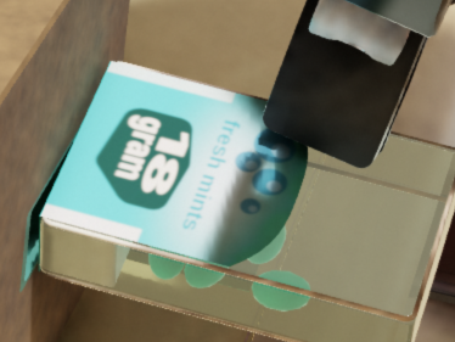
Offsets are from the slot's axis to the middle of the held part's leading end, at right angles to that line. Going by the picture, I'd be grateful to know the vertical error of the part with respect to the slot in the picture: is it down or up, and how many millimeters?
Up, 4 mm

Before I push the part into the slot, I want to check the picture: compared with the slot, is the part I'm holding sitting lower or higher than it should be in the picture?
higher

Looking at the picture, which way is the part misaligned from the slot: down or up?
Up
